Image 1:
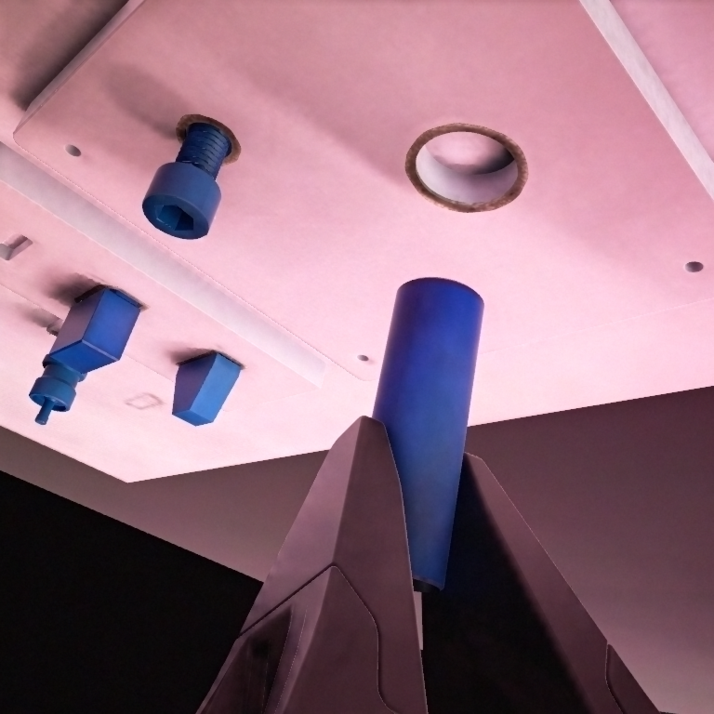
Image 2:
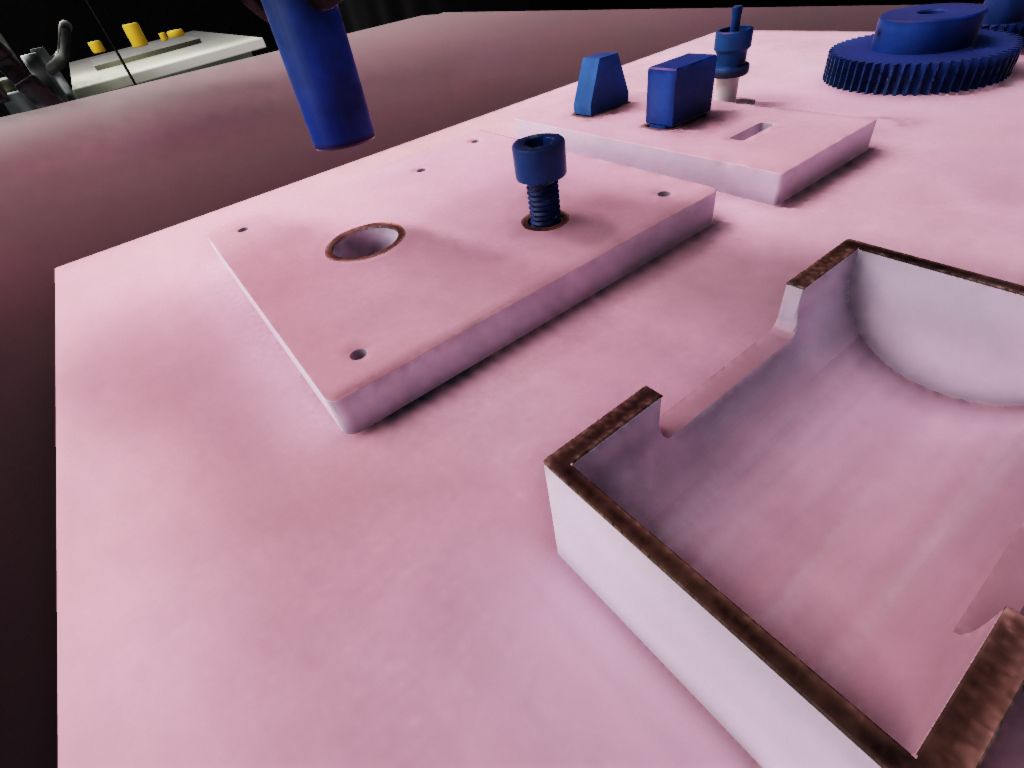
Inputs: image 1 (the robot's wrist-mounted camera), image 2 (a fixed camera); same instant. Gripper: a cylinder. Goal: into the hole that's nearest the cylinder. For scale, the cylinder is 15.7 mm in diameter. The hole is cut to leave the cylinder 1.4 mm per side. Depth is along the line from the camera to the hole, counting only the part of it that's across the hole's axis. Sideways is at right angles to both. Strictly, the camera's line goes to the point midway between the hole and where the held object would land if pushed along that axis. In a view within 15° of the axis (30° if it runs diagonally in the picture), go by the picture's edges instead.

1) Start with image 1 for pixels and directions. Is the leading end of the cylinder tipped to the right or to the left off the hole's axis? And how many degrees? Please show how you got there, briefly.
Leading end at x=440, y=298
30 mm back along its center line: x=412, y=459
If it were straight, that would be at x=410, y=454
The difference has a component of 3.4 px to the right
At about 6.3 px/mm, that's 3.4 / 6.3 = 0.5 mm
Its rear end leans asin(0.5 / 30) = 1° that way, so its leading end points to the left
=> 1 degree left
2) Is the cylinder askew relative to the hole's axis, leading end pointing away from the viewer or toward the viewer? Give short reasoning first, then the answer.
Leading end at x=440, y=298
30 mm back along its center line: x=412, y=459
If it were straight, that would be at x=410, y=454
The difference has a component of 5.1 px away from the viewer
At about 2.29 px/mm, that's 5.1 / 2.29 = 2.2 mm
Its rear end leans asin(2.2 / 30) = 4° that way, so its leading end points toward the viewer
=> toward
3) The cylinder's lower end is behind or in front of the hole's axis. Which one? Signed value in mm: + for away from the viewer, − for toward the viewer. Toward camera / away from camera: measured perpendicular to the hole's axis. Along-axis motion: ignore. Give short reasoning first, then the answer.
Image 1: leading end at x=440, y=298, hole at x=465, y=170
Image 2: leading end at x=346, y=143, hole at x=365, y=241
Let g be the gap along the axis, d the offset away from image 1's camera, and s the offset to the right in image 1
s ≈ -0.1 mm
In image 1 it looks 22.4 mm out along the axis: 0.73 g + 0.68 d = 22.4
In image 2 it looks 23.9 mm out along the axis: 0.93 g + 0.34 d + 0.17 s = 23.9
Solving: g = 22.5 mm, d = 8.8 mm
=> 8.8
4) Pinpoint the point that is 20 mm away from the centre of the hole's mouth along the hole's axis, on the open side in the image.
x=448, y=258
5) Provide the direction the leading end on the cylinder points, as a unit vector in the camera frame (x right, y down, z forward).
[0.19, -0.89, 0.40]
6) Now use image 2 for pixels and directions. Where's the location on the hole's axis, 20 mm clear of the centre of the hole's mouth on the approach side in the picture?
x=337, y=166
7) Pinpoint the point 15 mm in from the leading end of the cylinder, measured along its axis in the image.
x=323, y=74
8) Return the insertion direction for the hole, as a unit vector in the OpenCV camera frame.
[0.14, 0.73, 0.66]
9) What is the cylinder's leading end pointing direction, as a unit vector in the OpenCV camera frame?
[0.15, 0.78, 0.61]
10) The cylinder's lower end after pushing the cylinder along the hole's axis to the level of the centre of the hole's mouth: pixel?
x=375, y=227
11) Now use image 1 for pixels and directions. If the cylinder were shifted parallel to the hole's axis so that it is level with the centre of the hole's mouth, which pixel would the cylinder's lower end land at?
x=459, y=200
